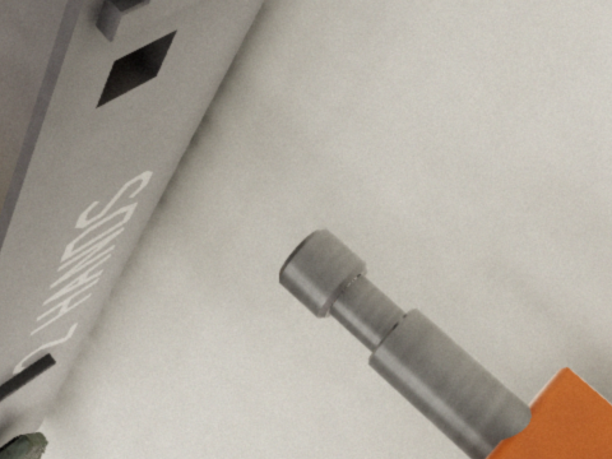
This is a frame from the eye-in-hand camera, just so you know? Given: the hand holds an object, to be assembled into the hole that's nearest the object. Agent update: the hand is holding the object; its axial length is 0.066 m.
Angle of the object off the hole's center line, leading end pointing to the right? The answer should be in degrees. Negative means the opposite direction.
-6
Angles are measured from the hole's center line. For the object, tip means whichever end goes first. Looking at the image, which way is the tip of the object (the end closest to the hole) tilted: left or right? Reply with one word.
left
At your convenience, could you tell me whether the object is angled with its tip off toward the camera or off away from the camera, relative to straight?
Away
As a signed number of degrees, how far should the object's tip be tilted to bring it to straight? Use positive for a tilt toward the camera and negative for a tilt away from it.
+5°
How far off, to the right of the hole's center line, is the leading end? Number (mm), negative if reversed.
0.2
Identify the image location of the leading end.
(300, 252)
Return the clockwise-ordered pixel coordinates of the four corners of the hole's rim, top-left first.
(114, 61), (177, 28), (156, 75), (95, 108)
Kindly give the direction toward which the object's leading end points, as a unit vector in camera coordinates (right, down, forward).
[-0.73, -0.62, 0.29]
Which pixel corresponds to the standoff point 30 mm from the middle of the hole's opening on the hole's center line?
(308, 263)
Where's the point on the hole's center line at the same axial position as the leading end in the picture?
(299, 254)
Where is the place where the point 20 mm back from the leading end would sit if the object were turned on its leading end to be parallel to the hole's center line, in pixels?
(425, 394)
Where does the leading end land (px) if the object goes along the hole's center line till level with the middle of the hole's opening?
(136, 67)
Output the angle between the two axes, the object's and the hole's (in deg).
8
